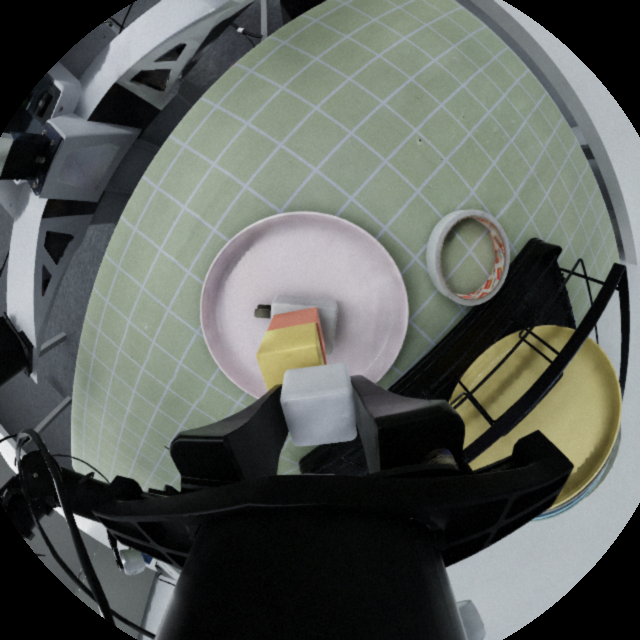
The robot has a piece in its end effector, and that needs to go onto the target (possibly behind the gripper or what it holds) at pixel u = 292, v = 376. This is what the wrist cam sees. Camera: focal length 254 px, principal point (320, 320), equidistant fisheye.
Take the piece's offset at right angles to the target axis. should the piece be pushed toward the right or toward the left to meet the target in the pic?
toward the left
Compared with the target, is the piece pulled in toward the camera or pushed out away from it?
Pushed out
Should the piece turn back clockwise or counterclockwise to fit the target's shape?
counterclockwise
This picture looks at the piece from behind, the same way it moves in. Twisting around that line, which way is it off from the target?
Clockwise.
